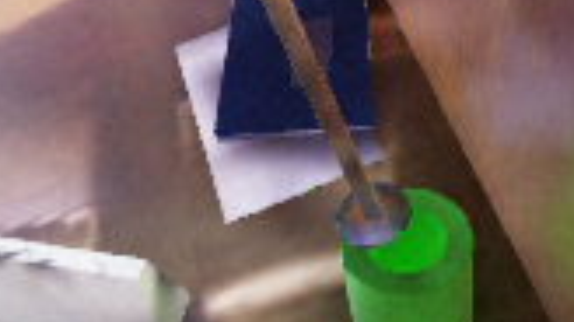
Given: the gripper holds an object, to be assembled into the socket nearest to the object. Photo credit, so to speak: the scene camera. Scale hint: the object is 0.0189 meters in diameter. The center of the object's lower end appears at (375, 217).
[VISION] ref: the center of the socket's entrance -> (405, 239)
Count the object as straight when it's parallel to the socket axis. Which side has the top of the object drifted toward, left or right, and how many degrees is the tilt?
Left, 10°
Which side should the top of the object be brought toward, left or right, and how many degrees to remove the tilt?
Right, 10°
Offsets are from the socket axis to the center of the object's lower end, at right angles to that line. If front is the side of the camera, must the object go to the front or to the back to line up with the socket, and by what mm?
To the front, 5 mm.
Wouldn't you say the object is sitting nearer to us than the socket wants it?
No
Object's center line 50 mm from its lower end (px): (312, 78)
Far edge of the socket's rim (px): (401, 207)
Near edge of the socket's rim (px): (409, 272)
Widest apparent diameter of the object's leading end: 76 px
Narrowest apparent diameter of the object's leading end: 59 px
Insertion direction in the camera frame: [0.14, 0.59, 0.79]
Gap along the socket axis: 4 mm
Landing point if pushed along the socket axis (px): (376, 227)
